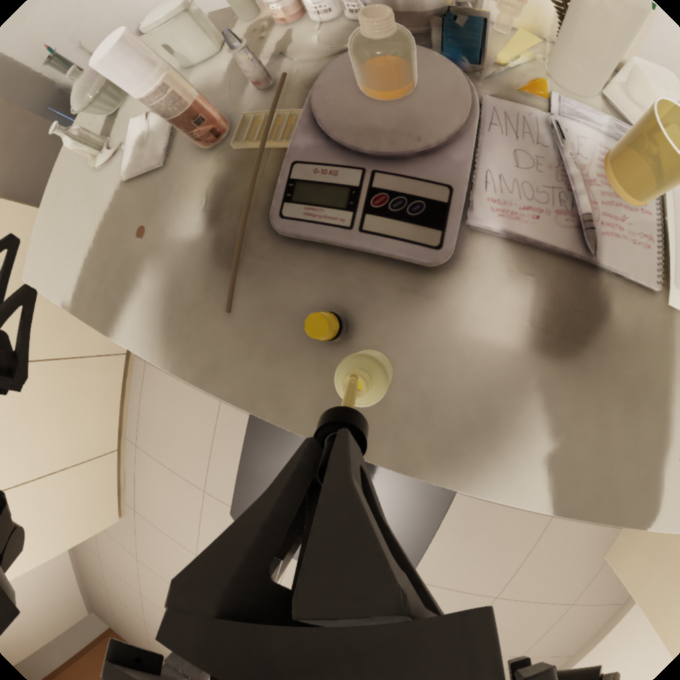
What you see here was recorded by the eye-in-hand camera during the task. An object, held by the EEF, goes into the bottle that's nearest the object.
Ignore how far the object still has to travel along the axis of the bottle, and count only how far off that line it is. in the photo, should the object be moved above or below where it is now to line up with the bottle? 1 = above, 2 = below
2
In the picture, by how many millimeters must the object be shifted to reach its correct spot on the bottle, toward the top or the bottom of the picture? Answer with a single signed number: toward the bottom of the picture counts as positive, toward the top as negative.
+7.2 mm
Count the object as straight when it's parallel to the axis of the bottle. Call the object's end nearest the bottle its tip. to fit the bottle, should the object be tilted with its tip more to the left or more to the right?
right
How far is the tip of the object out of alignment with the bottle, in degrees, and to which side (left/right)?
6 degrees, left
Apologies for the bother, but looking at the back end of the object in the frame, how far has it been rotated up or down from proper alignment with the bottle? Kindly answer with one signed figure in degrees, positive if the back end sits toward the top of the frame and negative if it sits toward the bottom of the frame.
-15°
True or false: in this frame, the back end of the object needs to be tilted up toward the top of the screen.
True
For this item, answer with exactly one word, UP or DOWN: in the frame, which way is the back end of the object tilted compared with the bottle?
DOWN
